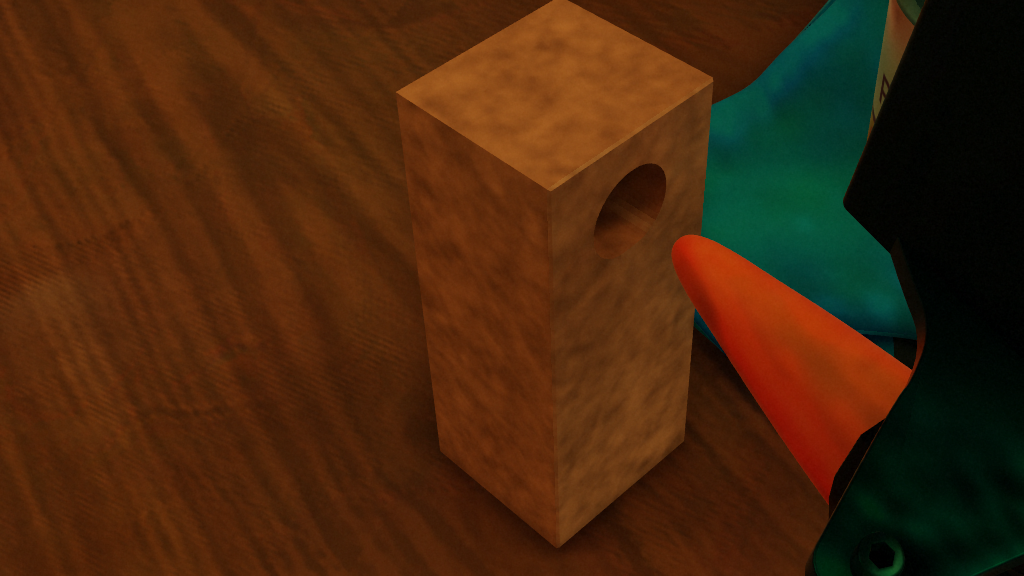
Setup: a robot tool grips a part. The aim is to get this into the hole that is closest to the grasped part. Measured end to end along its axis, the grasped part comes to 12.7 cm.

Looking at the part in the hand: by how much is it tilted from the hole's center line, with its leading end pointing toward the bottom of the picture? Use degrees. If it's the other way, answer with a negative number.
-12
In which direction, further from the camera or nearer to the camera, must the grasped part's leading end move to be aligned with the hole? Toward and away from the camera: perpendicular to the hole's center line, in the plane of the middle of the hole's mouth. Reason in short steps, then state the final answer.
Leading end at (678, 241), hole at (630, 211)
Gap along the axis ≈ 9.9 mm
Pushed straight in, it lands at (636, 215)
Its miss has a component of 6.9 px further from the camera
Scale that way ≈ 2.76 px/mm
Offset = 6.9 / 2.76 = 2.5 mm
Final answer: Nearer
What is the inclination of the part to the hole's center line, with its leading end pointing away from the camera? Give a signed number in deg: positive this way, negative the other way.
2
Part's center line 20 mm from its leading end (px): (752, 316)
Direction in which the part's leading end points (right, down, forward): [-0.55, -0.65, 0.53]
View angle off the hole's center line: 61 degrees
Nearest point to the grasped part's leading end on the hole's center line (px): (672, 238)
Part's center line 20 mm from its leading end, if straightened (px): (769, 298)
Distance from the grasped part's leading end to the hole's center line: 2.5 mm
